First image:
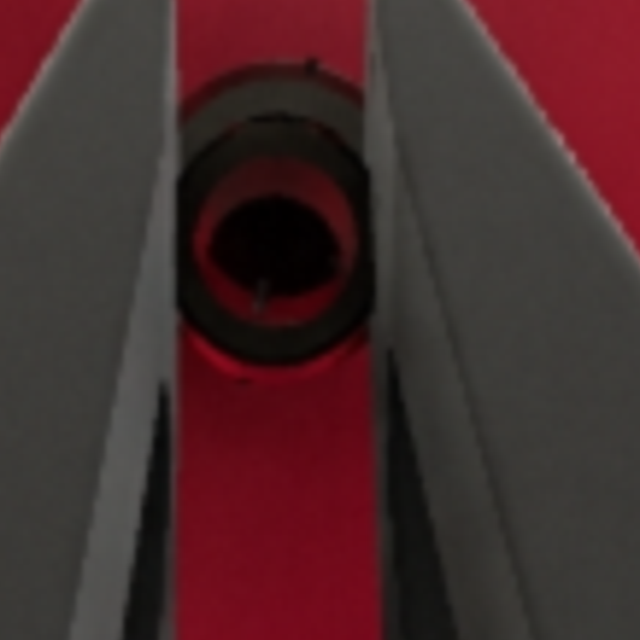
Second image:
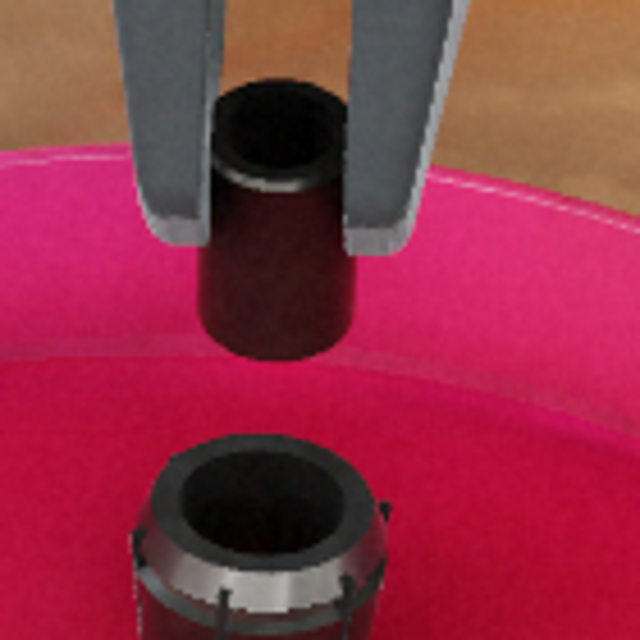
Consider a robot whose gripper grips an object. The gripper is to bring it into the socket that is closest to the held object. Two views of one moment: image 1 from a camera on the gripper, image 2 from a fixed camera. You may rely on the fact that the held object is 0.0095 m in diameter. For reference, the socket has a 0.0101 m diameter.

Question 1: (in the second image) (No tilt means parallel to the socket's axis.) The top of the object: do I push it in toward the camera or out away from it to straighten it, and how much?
Out away from the camera, 8 degrees

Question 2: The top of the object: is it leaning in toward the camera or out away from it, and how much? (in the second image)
In toward the camera, 8 degrees

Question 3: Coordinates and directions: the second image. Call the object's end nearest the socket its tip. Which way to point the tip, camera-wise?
Toward the camera.

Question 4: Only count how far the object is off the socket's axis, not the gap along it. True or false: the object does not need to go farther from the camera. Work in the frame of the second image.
True

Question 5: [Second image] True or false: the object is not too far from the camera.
False

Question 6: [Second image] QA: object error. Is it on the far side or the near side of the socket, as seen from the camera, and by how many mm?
Far side, 1.7 mm
